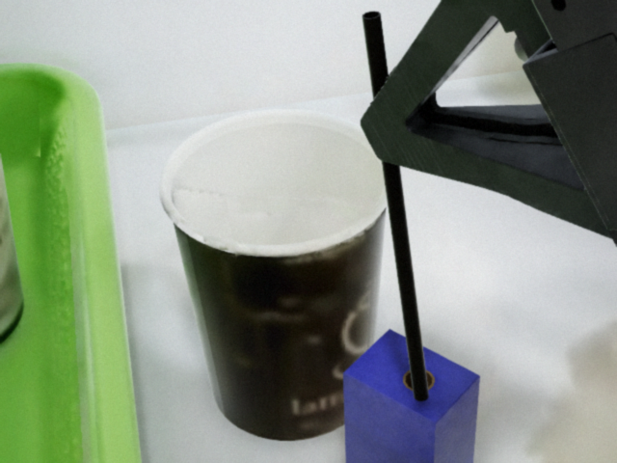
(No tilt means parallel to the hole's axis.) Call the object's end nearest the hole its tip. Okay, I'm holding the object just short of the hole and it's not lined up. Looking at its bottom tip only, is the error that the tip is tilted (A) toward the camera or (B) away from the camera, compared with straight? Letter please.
A

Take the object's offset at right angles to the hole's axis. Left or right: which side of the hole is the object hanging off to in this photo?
right

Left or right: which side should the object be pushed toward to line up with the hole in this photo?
left

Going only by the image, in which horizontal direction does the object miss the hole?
Rightward

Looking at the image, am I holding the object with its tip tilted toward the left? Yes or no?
No

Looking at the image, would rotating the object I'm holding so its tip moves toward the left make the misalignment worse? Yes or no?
No

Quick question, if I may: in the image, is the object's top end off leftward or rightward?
It is off 7.0° leftward.

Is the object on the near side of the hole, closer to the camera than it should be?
Yes
